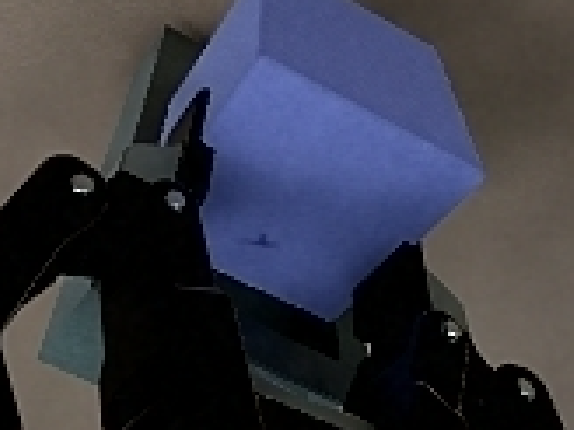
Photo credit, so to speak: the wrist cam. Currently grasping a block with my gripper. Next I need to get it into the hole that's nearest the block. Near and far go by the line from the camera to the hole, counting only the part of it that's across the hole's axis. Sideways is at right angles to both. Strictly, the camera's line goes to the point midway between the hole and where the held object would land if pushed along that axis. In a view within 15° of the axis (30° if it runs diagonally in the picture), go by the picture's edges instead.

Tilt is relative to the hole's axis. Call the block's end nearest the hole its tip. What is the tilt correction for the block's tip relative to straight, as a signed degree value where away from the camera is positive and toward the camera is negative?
-5°

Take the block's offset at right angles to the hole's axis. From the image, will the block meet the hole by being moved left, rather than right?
No
